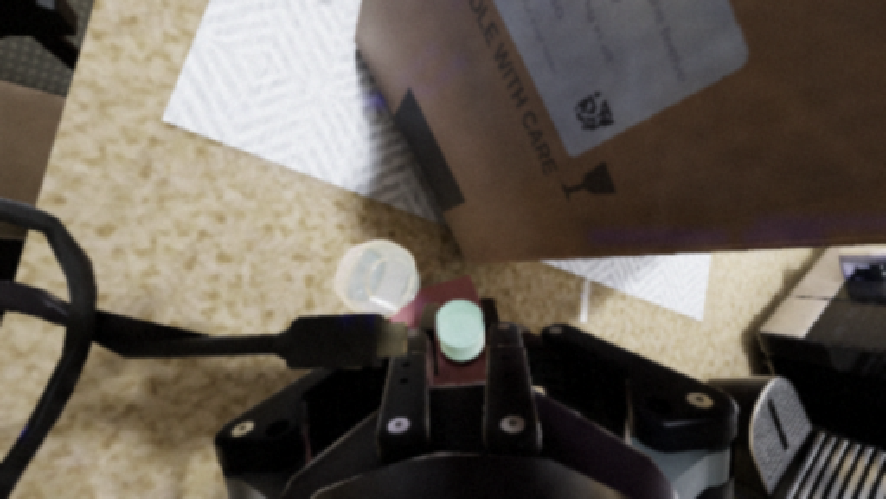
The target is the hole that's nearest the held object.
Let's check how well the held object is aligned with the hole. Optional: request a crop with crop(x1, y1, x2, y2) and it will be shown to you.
crop(350, 240, 530, 420)
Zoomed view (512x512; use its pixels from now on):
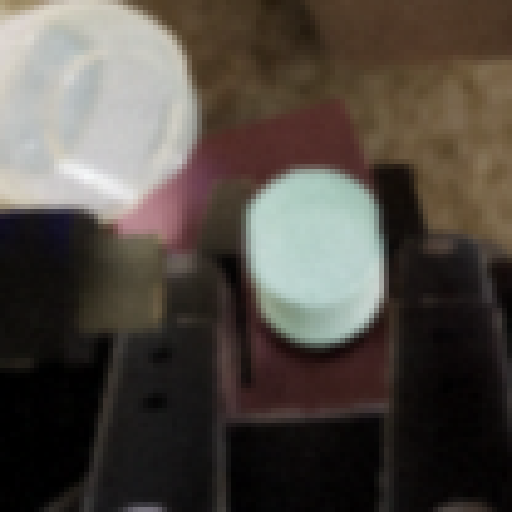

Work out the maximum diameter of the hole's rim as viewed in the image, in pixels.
138 px

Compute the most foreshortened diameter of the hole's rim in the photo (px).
134 px

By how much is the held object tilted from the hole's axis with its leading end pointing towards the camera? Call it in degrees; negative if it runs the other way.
+2.4

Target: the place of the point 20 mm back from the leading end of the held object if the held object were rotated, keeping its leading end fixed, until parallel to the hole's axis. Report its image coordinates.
(323, 240)

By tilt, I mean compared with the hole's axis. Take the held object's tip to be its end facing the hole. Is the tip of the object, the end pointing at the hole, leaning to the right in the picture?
Yes

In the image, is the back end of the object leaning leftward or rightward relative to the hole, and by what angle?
Leftward, 5.5°

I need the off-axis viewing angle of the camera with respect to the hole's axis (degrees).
18.3°

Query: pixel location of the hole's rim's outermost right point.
(382, 298)

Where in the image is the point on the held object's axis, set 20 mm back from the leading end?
(312, 234)

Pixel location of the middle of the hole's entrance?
(314, 290)

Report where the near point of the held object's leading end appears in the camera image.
(312, 345)

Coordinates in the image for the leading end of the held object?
(319, 279)

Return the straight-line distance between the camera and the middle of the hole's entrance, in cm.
18.6 cm

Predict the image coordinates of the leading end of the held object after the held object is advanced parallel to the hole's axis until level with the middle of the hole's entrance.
(317, 291)

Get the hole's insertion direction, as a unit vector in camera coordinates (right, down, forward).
[0.01, 0.56, 0.83]

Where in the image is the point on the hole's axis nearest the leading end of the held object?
(315, 278)

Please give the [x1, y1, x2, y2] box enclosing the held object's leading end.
[254, 219, 384, 345]
